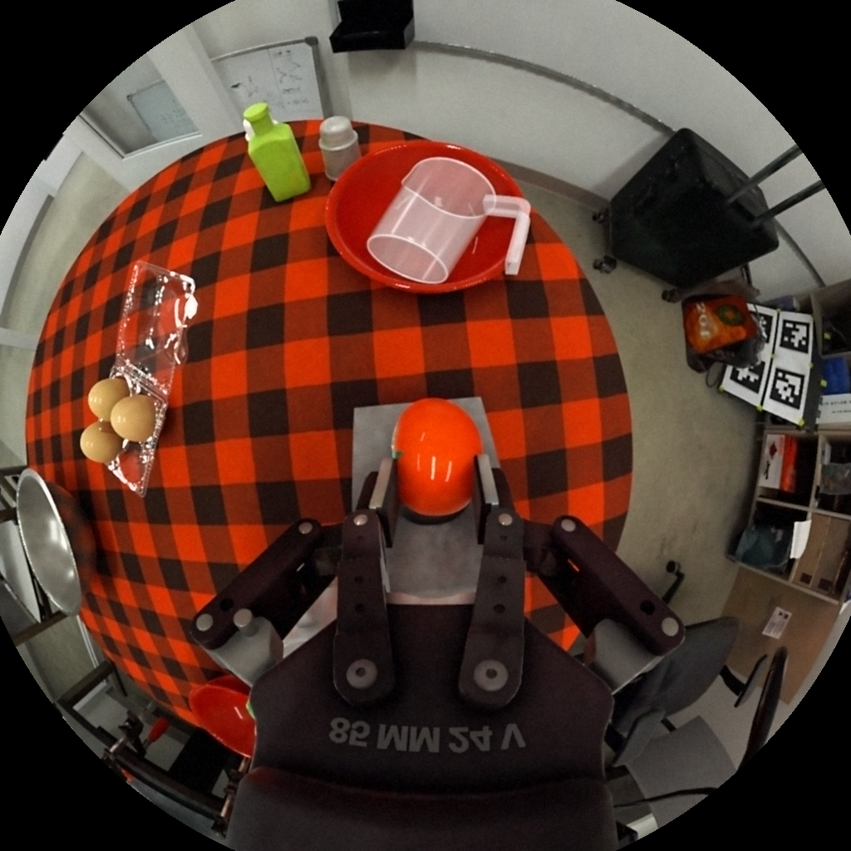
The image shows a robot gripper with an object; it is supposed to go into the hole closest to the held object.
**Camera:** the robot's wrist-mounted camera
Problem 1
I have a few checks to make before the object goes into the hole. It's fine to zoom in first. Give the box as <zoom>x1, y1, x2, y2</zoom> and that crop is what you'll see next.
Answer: <zoom>330, 360, 560, 590</zoom>
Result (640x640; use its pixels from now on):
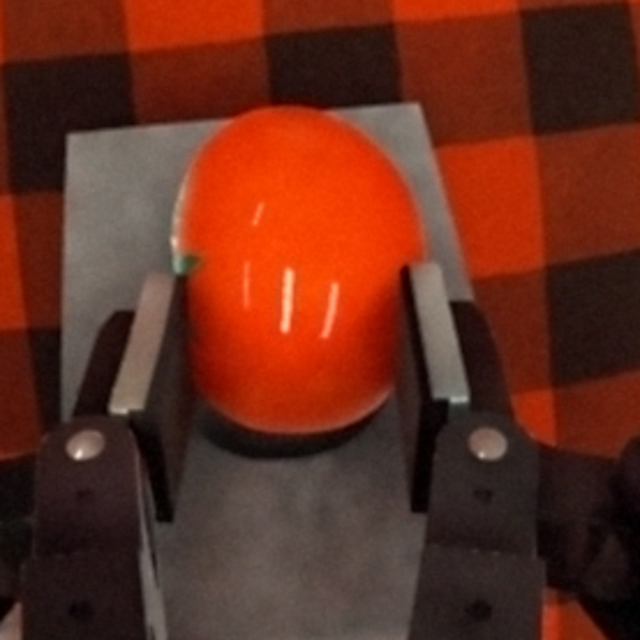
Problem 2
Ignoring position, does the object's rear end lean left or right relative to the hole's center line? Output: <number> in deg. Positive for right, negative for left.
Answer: 7.4
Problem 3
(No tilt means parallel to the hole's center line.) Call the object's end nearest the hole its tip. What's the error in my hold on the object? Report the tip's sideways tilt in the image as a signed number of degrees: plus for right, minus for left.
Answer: -7.4°
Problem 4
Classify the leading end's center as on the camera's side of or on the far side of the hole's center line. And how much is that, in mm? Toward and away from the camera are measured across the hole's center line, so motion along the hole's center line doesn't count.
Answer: Camera's side, 1.2 mm
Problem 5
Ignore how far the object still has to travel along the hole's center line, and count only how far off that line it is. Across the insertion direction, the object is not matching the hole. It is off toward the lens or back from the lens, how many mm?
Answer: Toward the lens, 1.2 mm.
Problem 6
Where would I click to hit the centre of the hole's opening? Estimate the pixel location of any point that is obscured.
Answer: [282, 309]
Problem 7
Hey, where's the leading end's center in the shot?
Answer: [294, 273]
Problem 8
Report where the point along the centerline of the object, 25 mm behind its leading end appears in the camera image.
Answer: [317, 198]
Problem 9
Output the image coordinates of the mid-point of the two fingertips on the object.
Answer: [297, 303]
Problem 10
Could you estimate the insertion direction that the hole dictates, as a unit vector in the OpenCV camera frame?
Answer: [0.01, 0.61, 0.80]
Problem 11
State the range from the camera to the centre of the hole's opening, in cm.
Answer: 17.5 cm
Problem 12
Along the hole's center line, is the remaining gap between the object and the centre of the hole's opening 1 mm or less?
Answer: No
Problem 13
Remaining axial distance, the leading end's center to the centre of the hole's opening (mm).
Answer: 15.6 mm
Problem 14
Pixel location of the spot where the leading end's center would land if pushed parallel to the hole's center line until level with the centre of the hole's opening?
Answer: [292, 315]
